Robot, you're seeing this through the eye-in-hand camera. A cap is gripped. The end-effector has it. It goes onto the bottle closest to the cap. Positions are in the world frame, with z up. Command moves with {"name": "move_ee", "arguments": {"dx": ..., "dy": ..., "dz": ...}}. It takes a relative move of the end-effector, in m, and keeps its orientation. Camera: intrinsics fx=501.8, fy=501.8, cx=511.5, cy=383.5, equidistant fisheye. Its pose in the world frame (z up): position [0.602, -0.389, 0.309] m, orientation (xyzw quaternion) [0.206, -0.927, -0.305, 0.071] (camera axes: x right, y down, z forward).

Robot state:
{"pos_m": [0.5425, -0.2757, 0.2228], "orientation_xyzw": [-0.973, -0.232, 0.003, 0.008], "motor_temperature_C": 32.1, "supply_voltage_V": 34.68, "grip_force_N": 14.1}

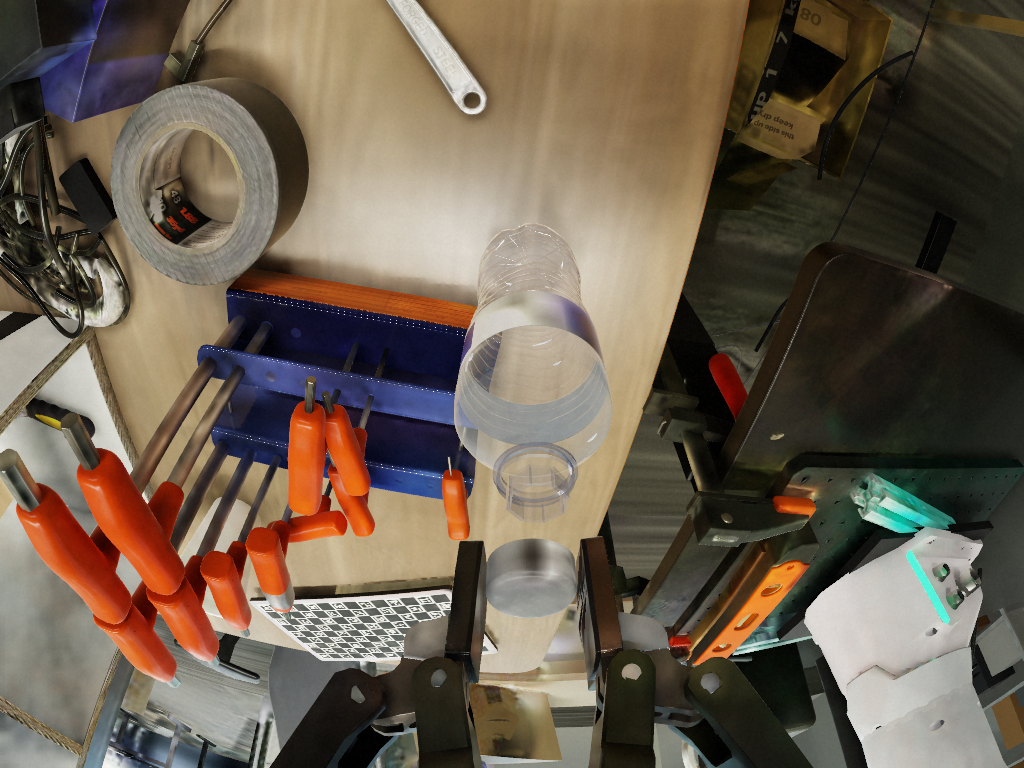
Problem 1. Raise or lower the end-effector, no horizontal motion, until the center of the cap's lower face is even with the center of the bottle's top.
{"name": "move_ee", "arguments": {"dx": 0.0000, "dy": 0.0000, "dz": -0.0259}}
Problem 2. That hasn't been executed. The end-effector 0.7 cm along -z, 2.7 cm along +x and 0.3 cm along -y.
{"name": "move_ee", "arguments": {"dx": 0.0270, "dy": -0.0030, "dz": -0.0070}}
